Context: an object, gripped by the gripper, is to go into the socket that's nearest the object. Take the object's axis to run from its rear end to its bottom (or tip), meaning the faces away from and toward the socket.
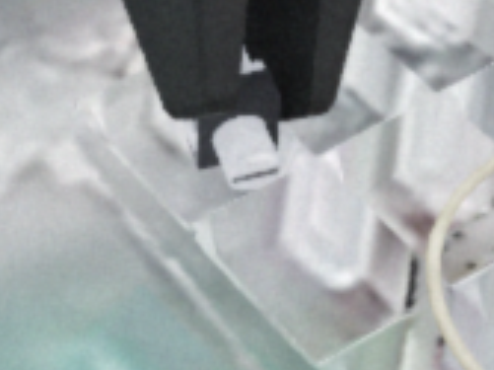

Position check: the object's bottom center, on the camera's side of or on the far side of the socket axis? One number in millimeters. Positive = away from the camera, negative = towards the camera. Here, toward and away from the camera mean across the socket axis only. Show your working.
Bottom at (231, 146), socket at (193, 131)
Gap along the axis ≈ 1.6 mm
Pushed straight in, it lands at (230, 155)
Its miss has a component of 20.9 px towards the camera
Scale that way ≈ 5.93 px/mm
Offset = 20.9 / 5.93 = 3.5 mm
Answer: -3.5

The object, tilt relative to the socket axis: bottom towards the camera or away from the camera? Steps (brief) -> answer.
Bottom at (231, 146)
10 mm back along its center line: (233, 89)
If it were straight, that would be at (238, 83)
The difference has a component of 6.2 px towards the camera
At about 6.06 px/mm, that's 6.2 / 6.06 = 1.0 mm
Its rear end leans asin(1.0 / 10) = 6° that way, so its bottom points away from the camera
Answer: Away

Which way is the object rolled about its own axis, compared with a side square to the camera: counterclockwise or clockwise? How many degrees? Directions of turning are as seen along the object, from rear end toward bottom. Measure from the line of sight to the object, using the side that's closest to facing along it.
Counterclockwise, 19 degrees
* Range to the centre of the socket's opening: 19.5 cm
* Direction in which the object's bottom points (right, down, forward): [0.08, 0.57, 0.82]
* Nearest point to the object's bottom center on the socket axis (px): (194, 122)
